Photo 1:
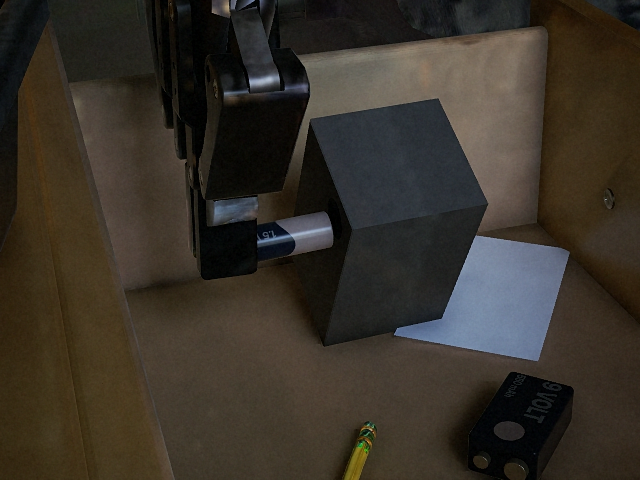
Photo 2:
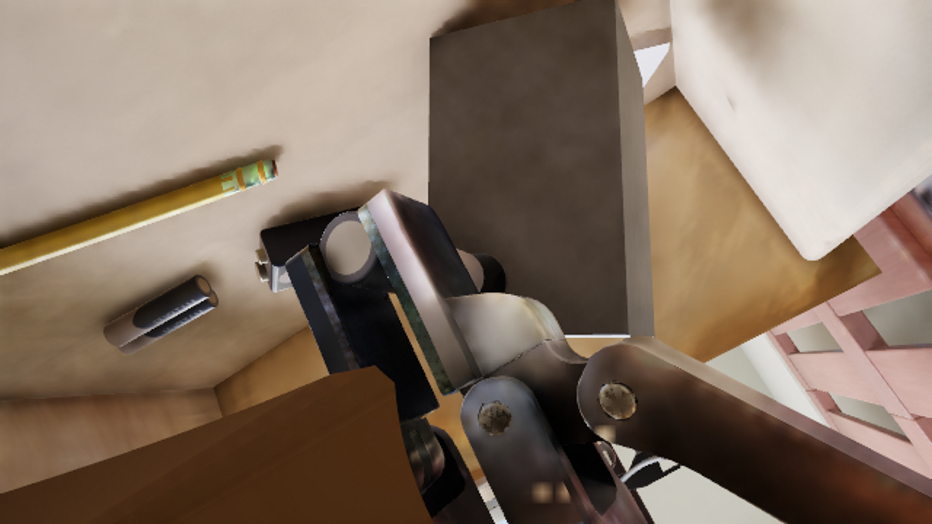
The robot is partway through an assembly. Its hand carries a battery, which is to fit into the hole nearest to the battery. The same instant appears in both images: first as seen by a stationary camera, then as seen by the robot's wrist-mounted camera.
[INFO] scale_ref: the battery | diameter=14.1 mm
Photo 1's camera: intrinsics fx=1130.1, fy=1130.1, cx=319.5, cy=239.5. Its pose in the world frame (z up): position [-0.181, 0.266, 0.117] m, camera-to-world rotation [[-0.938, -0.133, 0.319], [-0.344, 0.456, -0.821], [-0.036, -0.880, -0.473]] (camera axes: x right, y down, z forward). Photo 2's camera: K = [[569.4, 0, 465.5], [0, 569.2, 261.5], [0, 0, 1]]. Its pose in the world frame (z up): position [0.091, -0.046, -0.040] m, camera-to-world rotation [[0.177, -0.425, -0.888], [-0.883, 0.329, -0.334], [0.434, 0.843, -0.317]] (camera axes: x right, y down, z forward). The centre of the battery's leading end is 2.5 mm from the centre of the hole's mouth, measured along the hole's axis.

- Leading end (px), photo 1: [330, 228]
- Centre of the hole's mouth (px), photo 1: [334, 218]
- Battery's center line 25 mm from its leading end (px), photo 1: [268, 241]
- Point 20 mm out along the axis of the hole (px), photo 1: [284, 227]
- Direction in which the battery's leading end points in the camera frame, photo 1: [0.95, -0.20, 0.25]
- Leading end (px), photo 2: [461, 279]
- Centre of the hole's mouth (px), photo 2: [477, 283]
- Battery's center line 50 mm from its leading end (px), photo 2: [349, 247]
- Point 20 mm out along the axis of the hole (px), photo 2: [443, 275]
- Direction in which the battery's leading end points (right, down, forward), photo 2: [0.42, 0.14, 0.90]
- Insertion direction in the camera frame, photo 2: [0.41, 0.13, 0.90]
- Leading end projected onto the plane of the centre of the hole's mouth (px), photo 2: [465, 279]
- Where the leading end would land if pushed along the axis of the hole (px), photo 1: [336, 227]
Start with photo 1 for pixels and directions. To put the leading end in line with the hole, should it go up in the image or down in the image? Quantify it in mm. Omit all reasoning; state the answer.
Up, 3.5 mm
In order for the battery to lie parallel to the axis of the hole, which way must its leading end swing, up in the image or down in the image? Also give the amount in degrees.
Down, 1°
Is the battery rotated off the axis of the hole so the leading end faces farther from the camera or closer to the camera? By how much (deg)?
Closer, 1°
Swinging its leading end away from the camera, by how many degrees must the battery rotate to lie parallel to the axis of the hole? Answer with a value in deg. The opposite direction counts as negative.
1
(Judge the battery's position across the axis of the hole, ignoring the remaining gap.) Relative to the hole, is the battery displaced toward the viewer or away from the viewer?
Toward the viewer
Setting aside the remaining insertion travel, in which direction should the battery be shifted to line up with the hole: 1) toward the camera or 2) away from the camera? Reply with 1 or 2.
2
